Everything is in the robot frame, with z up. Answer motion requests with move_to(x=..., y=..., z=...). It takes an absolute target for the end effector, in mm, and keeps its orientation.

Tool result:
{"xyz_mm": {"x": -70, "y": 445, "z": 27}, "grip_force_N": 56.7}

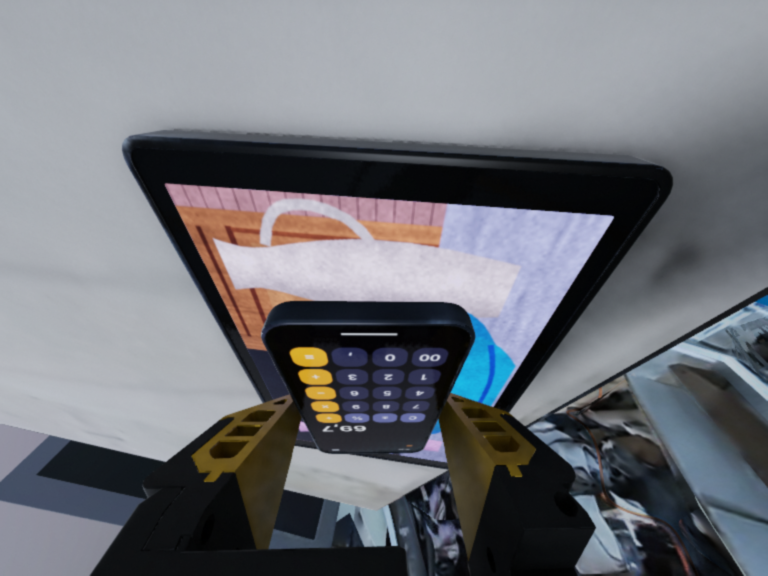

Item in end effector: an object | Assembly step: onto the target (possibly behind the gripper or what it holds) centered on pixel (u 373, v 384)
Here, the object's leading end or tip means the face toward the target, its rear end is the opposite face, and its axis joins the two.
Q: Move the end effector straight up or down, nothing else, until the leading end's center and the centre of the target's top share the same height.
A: move_to(x=-70, y=445, z=16)
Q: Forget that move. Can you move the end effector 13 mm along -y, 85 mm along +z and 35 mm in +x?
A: move_to(x=-35, y=432, z=112)
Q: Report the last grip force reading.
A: 56.7 N
